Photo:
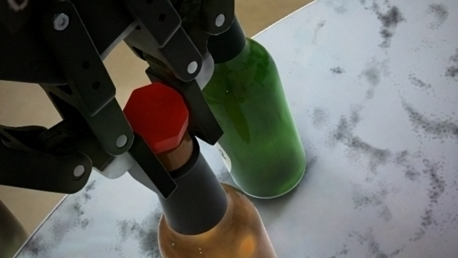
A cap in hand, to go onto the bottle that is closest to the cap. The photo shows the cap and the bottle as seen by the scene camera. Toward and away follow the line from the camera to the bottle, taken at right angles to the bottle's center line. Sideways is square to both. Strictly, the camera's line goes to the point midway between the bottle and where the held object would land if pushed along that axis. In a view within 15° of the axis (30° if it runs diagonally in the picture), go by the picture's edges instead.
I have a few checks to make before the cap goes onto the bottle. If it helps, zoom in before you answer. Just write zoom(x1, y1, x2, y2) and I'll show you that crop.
zoom(100, 70, 200, 170)
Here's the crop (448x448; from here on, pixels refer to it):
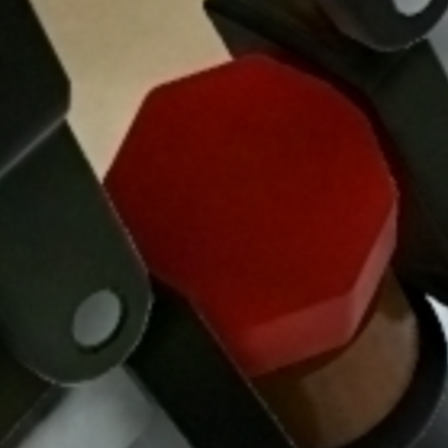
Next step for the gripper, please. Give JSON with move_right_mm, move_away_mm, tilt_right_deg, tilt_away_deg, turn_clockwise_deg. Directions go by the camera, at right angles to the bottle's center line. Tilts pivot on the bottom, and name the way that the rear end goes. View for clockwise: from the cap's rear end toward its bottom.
{"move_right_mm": -0.2, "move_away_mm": 0.4, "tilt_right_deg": -8, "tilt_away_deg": 25, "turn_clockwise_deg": 0}
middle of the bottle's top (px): (273, 291)
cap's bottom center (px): (246, 239)
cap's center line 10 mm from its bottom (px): (246, 202)
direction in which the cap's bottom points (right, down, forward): [-0.09, 0.30, 0.95]
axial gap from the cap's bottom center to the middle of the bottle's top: 8.2 mm
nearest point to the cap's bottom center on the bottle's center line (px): (243, 237)
